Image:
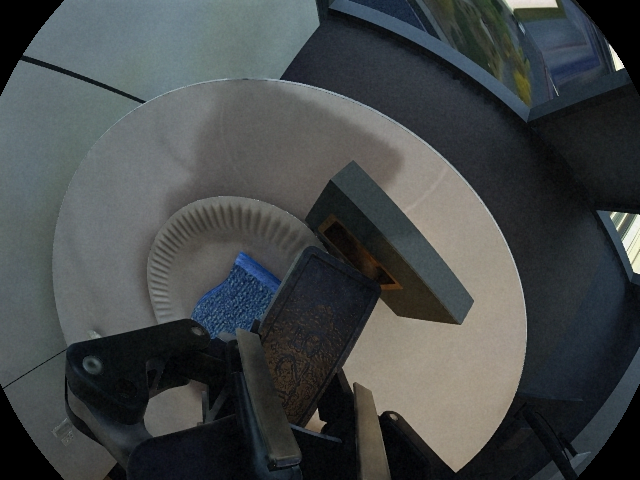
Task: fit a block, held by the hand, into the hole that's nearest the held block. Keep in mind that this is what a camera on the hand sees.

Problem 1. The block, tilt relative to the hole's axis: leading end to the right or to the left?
left
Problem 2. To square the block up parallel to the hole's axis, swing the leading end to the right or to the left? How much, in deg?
15° right
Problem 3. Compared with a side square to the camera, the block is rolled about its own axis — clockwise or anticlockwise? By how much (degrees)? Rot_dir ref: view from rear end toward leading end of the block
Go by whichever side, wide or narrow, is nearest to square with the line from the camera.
14° clockwise
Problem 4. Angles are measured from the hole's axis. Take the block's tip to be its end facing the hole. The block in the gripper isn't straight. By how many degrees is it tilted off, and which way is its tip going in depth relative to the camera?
5°, tip toward the camera
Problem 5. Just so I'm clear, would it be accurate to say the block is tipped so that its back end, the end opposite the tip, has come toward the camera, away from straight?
No
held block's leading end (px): [340, 266]
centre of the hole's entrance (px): [357, 256]
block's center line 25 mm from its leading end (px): [320, 303]
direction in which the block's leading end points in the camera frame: [0.48, -0.84, 0.25]
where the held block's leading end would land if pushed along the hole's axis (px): [354, 252]
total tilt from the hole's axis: 16°
